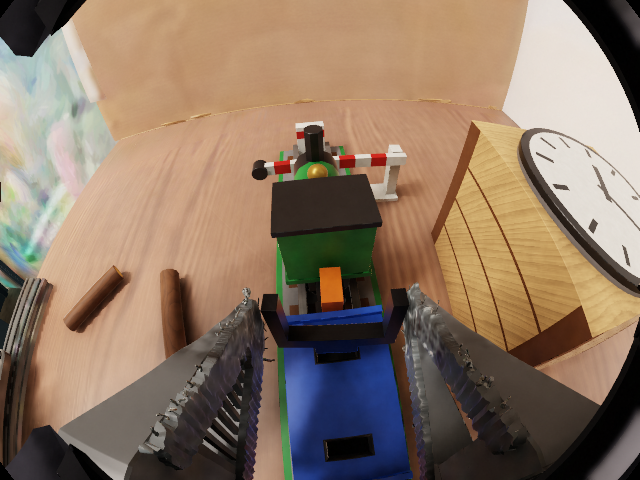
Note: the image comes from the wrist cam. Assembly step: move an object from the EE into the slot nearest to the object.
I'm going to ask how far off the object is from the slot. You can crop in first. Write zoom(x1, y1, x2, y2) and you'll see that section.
zoom(290, 300, 390, 400)
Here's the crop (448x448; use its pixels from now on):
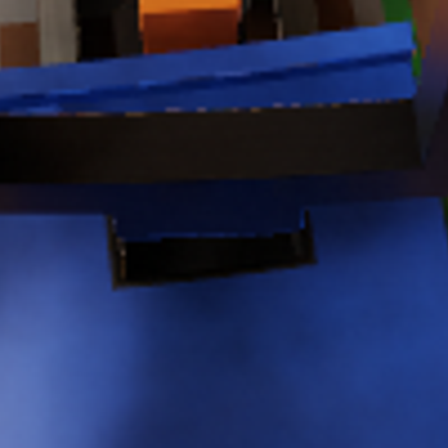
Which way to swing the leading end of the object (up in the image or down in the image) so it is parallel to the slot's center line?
up
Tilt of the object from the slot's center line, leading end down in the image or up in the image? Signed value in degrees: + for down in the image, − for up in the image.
+8
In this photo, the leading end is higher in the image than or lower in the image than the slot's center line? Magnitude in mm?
0.0 mm
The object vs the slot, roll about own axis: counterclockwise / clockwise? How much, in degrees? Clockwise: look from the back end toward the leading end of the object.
clockwise, 5°
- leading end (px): (208, 210)
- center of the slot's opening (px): (209, 230)
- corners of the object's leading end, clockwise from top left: (120, 183), (294, 176), (298, 236), (120, 243)
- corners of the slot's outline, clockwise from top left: (112, 201), (294, 179), (306, 257), (120, 280)
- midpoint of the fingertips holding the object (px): (202, 56)
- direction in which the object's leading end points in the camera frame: [0.07, 0.72, 0.70]
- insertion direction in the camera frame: [0.04, 0.61, 0.79]
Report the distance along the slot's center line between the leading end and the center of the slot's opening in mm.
Hard to tell from nearly end-on: probably 0 to 13 mm. A look from the side would help.
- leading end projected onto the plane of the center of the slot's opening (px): (207, 230)
